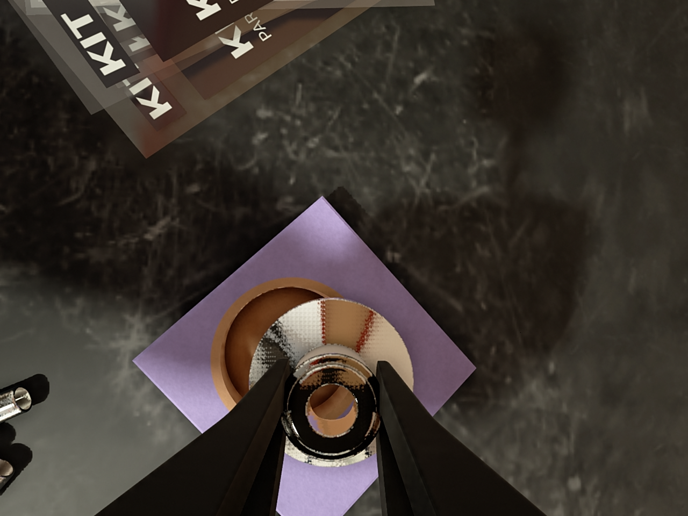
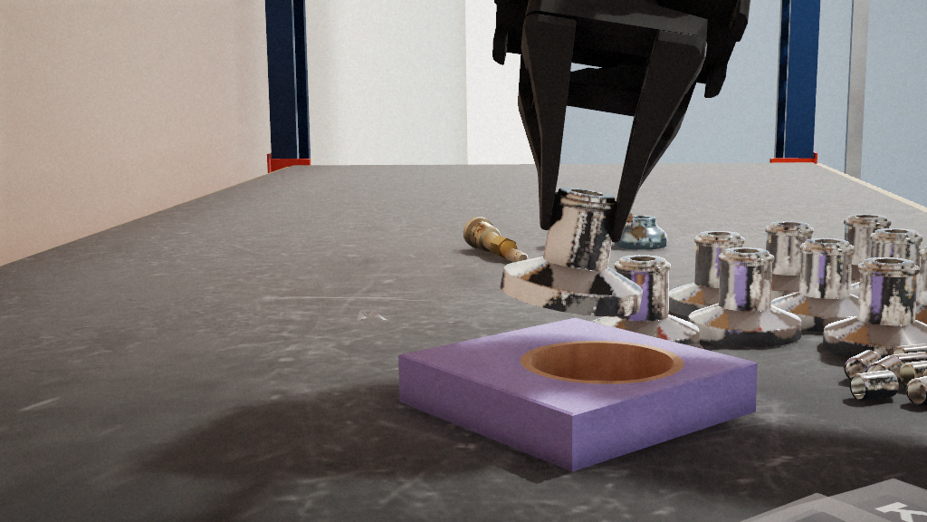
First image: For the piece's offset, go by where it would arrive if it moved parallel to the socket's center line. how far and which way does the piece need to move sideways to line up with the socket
13 mm left
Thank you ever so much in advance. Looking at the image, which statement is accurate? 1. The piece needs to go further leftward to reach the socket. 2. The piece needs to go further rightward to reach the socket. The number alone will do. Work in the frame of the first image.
1
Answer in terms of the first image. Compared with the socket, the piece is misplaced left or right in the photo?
Right
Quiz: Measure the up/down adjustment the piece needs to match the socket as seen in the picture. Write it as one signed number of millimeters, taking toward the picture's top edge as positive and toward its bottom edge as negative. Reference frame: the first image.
+4 mm
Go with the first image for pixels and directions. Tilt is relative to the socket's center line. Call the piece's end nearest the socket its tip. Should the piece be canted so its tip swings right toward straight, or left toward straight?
Left
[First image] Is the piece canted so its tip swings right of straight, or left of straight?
Right
